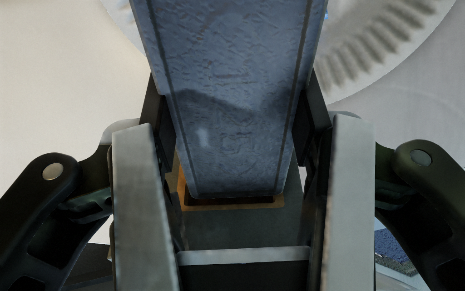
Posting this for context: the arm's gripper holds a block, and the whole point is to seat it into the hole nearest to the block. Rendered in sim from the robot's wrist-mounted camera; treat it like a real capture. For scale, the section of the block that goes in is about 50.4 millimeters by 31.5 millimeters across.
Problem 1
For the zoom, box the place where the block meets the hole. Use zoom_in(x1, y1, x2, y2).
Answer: zoom_in(40, 0, 330, 290)
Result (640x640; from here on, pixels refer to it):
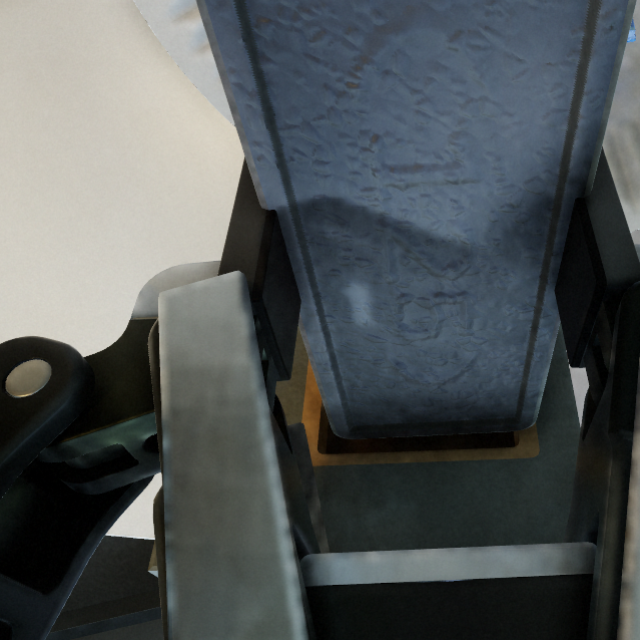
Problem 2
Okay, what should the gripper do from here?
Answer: Move the block 0.004 m left and 0.001 m towards the camera. Then guide it straight in.
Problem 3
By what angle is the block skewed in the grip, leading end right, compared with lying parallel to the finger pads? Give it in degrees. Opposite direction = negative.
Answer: 1
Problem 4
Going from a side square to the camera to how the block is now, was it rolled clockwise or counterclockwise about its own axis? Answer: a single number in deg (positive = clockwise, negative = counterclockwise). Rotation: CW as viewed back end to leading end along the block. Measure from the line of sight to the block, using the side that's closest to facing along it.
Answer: -1
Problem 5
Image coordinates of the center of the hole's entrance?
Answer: (417, 394)
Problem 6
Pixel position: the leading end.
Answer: (431, 384)
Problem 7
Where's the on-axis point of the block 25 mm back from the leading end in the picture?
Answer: (429, 328)
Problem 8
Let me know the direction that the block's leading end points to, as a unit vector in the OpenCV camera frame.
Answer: [0.03, 0.61, 0.79]
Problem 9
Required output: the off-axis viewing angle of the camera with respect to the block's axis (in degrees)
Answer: 31
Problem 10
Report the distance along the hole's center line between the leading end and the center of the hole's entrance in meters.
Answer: 0.002 m
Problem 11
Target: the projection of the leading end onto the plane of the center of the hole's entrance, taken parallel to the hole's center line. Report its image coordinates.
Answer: (432, 388)
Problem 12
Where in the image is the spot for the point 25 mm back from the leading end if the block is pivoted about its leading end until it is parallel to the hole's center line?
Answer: (427, 330)
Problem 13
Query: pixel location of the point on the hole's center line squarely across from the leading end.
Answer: (416, 390)
